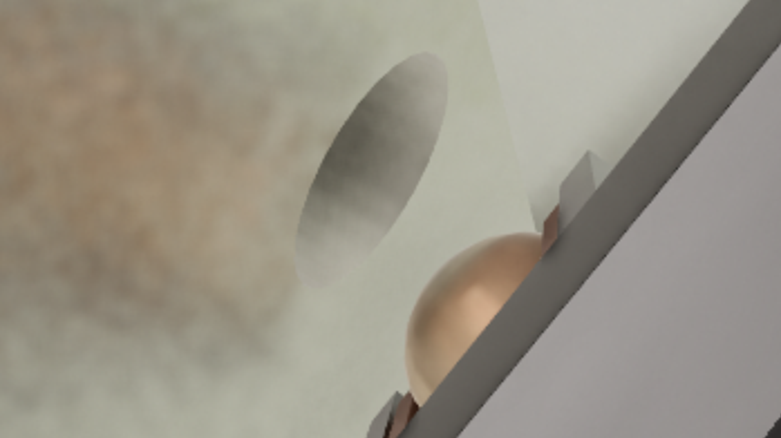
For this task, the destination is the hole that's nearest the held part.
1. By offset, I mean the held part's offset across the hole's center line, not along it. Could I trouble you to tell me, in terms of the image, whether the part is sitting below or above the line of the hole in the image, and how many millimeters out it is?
Below, 4.3 mm
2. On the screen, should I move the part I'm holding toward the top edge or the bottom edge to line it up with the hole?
top
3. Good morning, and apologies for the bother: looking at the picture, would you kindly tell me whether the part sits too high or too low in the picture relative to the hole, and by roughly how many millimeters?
Too low, by 4.3 mm
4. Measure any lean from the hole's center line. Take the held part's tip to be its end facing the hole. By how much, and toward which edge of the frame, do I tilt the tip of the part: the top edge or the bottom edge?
13° toward the bottom edge
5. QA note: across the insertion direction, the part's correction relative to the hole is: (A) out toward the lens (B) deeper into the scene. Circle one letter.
A
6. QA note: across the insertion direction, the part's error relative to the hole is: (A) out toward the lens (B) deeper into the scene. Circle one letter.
B
